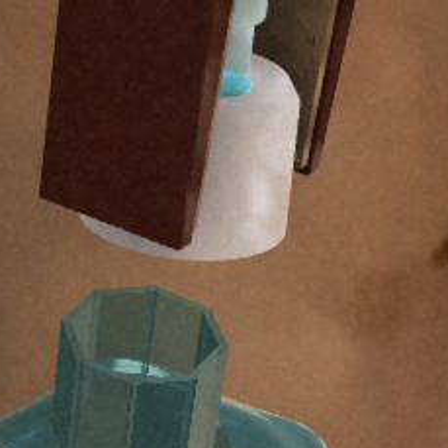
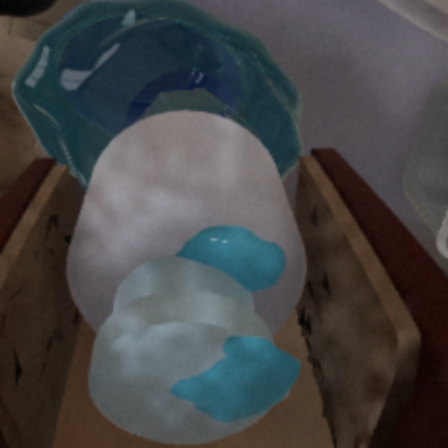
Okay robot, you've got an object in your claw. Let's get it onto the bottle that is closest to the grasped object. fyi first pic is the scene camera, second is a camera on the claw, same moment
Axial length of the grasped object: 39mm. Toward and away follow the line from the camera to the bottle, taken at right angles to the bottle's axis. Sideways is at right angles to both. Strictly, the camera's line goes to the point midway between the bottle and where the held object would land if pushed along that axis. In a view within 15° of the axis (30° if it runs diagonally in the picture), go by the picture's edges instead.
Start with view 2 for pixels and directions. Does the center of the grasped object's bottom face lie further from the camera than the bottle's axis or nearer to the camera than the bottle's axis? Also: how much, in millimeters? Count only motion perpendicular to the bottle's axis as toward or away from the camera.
3.3 mm nearer
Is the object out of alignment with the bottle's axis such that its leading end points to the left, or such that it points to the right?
right
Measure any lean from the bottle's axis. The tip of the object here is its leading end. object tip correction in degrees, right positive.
-12
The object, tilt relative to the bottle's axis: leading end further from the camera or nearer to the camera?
nearer
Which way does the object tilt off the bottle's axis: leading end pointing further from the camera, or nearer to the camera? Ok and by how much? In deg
2 degrees nearer
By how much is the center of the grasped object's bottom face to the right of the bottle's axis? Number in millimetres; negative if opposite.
-5.9
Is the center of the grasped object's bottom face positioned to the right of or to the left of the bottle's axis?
left
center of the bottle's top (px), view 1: (144, 333)
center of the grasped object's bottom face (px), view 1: (182, 219)
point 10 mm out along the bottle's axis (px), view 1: (151, 280)
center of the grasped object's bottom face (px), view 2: (185, 202)
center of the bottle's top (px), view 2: (204, 166)
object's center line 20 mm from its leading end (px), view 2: (186, 281)
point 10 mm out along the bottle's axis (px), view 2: (216, 184)
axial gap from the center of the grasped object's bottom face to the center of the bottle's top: 17.6 mm
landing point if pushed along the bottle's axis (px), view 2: (169, 168)
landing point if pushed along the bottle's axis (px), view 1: (170, 314)
